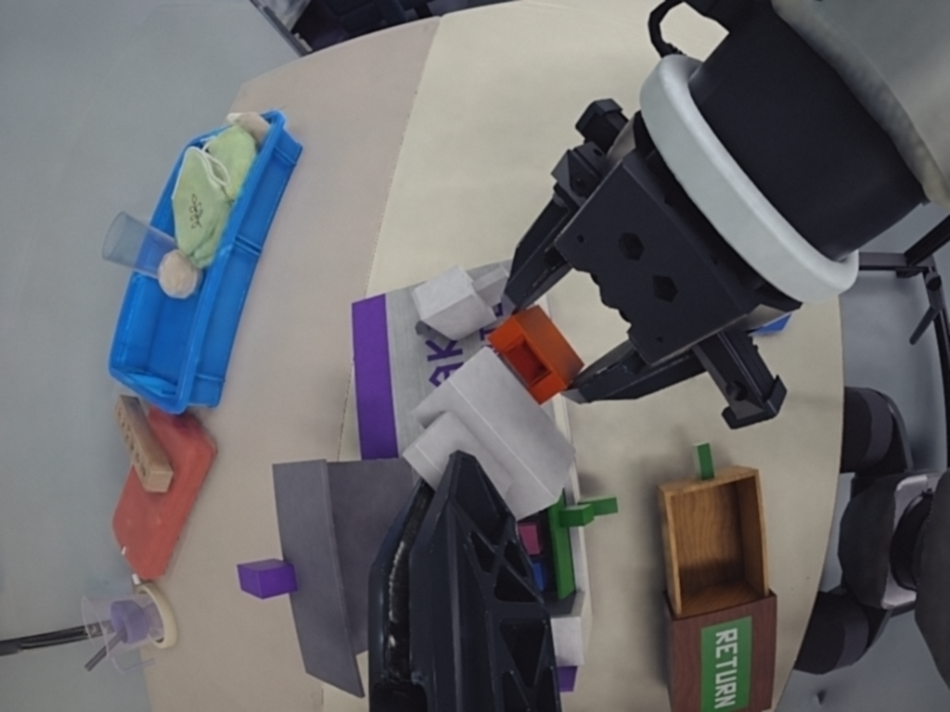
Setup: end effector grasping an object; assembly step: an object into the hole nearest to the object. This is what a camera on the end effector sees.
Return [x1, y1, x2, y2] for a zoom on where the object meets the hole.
[420, 310, 580, 470]
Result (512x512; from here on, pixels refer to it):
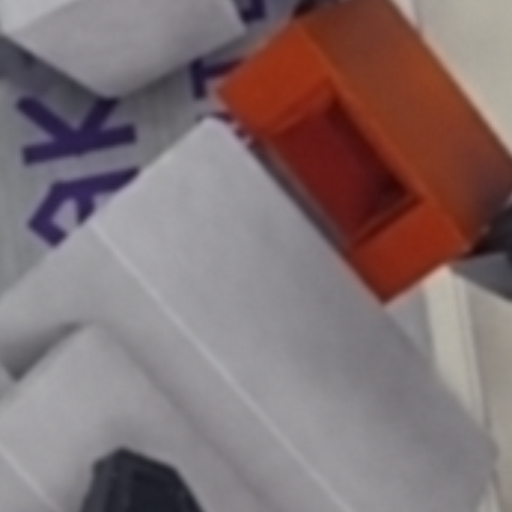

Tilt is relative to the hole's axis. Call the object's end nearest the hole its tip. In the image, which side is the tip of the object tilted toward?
Left

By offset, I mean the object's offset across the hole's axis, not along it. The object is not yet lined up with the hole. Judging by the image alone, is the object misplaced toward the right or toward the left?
Toward the left

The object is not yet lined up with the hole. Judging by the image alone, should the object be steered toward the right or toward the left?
Toward the right

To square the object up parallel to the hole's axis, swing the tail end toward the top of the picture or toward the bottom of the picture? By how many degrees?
4 degrees up

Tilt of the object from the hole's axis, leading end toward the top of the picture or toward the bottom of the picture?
Up

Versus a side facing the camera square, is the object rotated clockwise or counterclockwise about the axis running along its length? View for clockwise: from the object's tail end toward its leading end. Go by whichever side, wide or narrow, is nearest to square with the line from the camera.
Clockwise

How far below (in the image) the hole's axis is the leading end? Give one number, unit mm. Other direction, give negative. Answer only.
+2.5

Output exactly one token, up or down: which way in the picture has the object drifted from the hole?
down

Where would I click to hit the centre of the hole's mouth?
(338, 165)

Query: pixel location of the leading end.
(288, 203)

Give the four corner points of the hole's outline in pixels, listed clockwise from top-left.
(263, 134), (325, 82), (415, 198), (350, 245)

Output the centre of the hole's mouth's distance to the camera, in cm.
14.9 cm

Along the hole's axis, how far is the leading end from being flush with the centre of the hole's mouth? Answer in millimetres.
7.4 mm

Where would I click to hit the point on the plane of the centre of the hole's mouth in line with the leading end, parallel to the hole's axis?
(314, 182)

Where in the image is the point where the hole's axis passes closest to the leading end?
(312, 185)

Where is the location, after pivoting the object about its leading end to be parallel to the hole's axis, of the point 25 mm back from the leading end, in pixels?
(179, 286)

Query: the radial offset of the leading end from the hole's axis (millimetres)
3.7
